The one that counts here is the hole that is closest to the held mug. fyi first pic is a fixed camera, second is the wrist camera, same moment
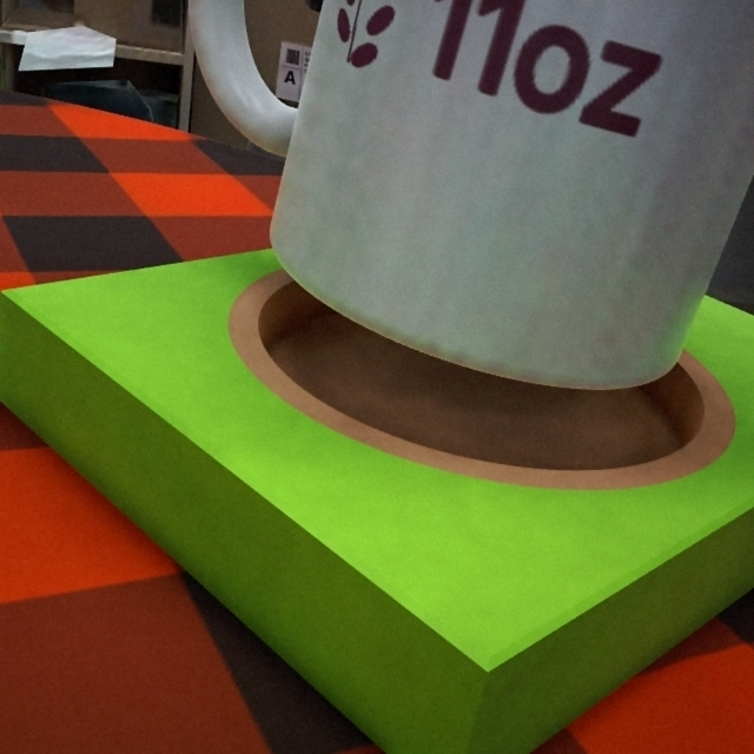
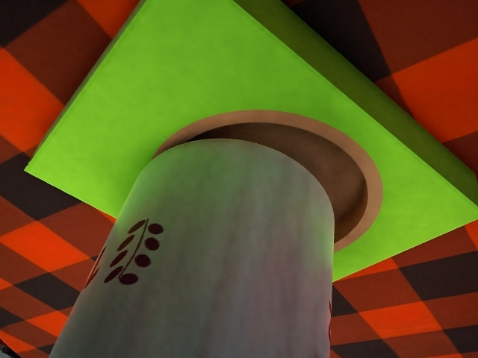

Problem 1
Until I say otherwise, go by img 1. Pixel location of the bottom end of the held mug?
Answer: [469, 295]
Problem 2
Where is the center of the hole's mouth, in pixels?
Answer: [479, 349]
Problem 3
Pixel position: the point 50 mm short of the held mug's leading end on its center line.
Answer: [551, 41]
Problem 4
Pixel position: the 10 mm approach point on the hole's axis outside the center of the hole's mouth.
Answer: [490, 301]
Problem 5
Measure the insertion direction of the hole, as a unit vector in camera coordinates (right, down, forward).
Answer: [-0.16, 0.89, 0.44]
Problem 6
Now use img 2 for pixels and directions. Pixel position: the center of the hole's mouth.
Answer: [261, 201]
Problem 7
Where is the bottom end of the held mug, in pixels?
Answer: [231, 215]
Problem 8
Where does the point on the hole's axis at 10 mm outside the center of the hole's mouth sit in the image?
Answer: [259, 220]
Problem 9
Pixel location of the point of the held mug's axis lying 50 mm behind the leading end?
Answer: [206, 323]
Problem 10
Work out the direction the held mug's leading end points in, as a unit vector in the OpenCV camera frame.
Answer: [0.16, -0.66, 0.73]
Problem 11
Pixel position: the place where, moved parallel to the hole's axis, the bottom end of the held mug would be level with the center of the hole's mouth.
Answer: [233, 204]
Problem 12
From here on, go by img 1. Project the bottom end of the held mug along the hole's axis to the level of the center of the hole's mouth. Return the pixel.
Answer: [463, 323]
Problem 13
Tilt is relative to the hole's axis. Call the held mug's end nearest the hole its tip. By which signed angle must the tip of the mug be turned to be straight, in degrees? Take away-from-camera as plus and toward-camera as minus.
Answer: +3°
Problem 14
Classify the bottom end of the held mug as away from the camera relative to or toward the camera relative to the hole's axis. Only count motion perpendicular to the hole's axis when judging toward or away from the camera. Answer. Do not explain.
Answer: Away
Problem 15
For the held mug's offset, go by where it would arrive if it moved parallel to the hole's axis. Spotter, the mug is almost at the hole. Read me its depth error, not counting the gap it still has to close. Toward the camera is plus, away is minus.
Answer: -11.3 mm
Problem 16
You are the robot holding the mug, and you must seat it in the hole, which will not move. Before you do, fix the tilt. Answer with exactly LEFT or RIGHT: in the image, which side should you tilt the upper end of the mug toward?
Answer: LEFT
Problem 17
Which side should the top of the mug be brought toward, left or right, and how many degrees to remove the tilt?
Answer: Left, 5°
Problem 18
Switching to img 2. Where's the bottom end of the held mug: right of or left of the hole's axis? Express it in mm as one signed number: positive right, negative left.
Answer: -11.2
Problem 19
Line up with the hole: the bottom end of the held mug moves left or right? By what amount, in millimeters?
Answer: Right, 11.2 mm
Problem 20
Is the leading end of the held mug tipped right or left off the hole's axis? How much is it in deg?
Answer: Right, 3 degrees
